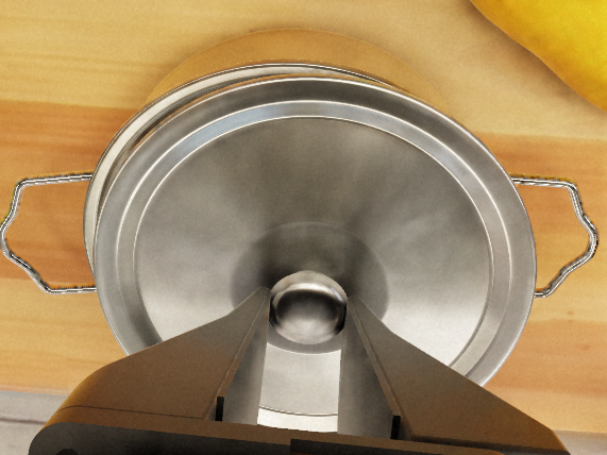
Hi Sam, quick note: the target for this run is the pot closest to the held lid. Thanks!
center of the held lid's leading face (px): (309, 281)
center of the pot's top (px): (289, 257)
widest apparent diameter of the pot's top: 422 px
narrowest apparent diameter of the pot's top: 337 px
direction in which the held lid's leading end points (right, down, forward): [0.09, -0.53, 0.85]
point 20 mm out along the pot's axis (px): (284, 313)
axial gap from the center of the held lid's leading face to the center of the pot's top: 9 mm
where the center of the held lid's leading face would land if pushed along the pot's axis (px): (310, 258)
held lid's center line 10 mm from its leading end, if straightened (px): (308, 309)
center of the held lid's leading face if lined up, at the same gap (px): (287, 279)

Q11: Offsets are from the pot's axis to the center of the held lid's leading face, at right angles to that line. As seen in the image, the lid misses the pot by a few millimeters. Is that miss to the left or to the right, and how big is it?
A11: To the right, 5 mm

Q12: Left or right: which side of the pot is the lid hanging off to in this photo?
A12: right

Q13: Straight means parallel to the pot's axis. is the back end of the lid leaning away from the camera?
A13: no

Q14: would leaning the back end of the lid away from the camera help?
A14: yes
